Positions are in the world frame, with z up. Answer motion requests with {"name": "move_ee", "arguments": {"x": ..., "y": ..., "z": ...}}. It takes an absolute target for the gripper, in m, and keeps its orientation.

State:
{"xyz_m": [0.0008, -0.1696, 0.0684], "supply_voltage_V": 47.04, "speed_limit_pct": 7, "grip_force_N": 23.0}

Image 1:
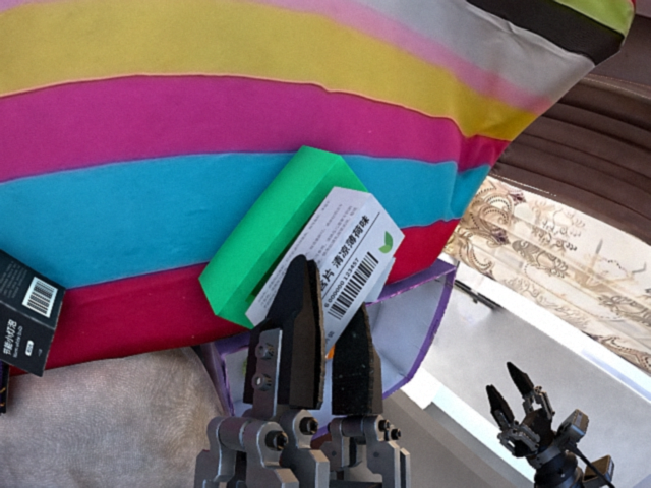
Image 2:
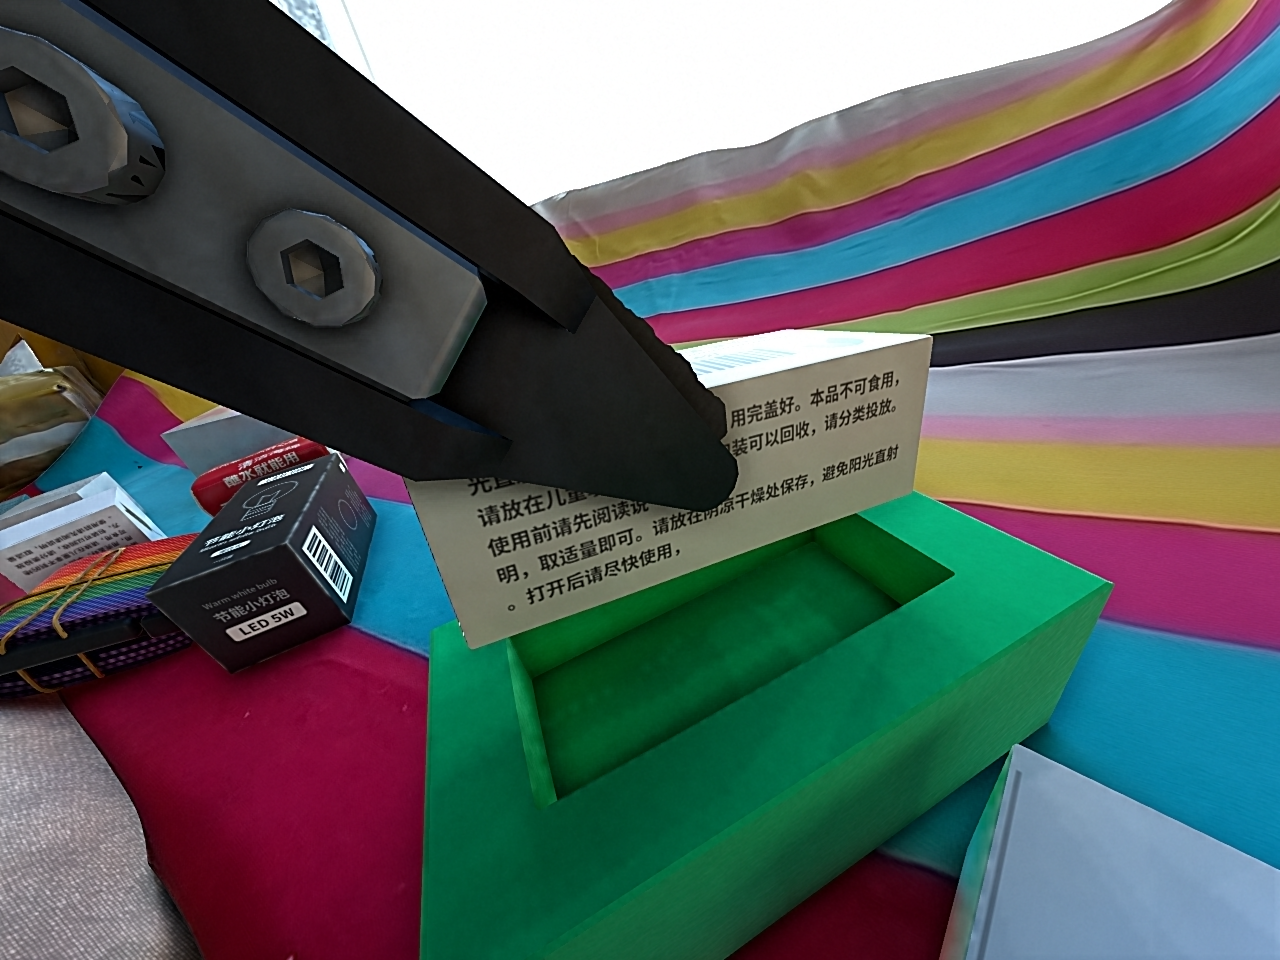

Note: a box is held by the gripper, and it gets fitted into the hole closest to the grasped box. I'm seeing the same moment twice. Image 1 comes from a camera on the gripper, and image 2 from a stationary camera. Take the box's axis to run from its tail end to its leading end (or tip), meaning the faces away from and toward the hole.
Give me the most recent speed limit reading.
7%

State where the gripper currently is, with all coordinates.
[0.0008, -0.1696, 0.0684]

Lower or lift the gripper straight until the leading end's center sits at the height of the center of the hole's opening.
{"name": "move_ee", "arguments": {"x": 0.0008, "y": -0.1696, "z": 0.0538}}
